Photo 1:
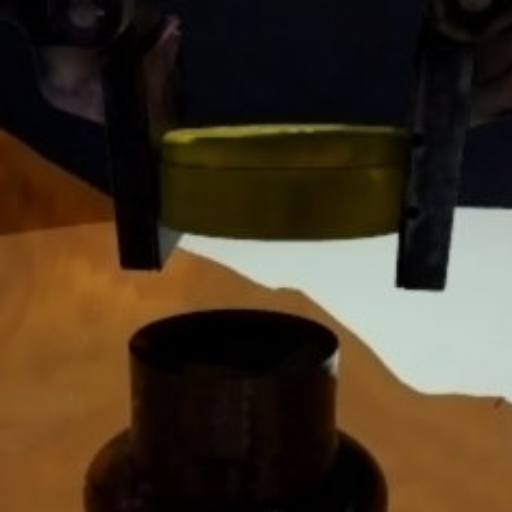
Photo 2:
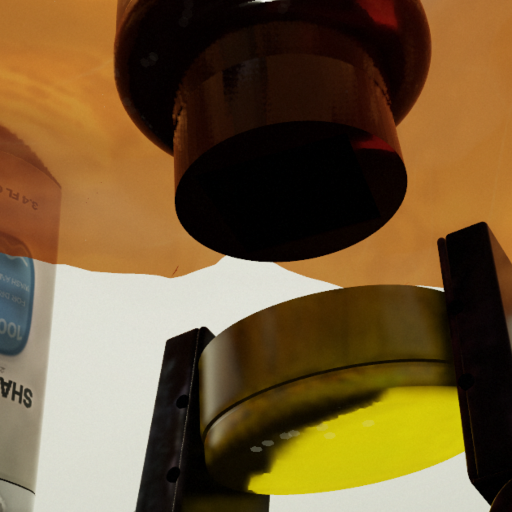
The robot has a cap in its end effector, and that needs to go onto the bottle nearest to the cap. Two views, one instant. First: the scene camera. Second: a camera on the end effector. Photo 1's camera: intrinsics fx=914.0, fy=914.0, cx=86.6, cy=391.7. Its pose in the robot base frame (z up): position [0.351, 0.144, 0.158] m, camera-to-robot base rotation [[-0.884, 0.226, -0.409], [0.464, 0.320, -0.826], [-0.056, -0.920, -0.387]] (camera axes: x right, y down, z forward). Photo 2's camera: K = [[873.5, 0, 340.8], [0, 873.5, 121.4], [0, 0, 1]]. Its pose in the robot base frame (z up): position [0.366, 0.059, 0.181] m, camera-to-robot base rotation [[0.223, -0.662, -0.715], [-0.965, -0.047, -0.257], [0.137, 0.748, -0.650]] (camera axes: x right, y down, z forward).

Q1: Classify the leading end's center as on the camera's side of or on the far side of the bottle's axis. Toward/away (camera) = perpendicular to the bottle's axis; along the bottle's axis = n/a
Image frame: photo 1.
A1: far side
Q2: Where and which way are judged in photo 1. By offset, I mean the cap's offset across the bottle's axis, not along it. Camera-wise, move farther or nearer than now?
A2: Nearer
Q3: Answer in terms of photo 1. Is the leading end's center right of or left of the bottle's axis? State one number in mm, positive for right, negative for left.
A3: 7.6
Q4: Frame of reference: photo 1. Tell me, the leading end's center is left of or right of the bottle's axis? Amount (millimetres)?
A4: right, 7.6 mm
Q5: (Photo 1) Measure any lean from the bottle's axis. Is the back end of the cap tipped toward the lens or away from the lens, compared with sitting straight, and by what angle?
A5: Away from the lens, 4.9°
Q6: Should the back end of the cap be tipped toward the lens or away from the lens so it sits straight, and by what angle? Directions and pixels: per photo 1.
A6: Toward the lens, 4.9°
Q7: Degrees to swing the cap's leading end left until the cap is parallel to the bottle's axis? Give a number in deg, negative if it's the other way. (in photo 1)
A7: -1.3
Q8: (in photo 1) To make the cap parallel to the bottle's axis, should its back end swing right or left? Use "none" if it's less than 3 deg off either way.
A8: none
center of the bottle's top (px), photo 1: [232, 340]
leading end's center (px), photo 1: [281, 222]
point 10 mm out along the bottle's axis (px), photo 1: [232, 278]
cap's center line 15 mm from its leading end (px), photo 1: [286, 128]
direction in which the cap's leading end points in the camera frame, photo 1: [0.02, 0.95, 0.31]
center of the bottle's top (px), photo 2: [292, 198]
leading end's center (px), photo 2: [337, 349]
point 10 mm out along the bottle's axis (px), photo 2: [300, 259]
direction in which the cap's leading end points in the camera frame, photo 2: [-0.17, -0.79, 0.58]
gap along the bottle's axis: 14.9 mm
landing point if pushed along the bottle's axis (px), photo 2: [324, 261]
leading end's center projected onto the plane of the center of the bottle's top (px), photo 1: [279, 308]
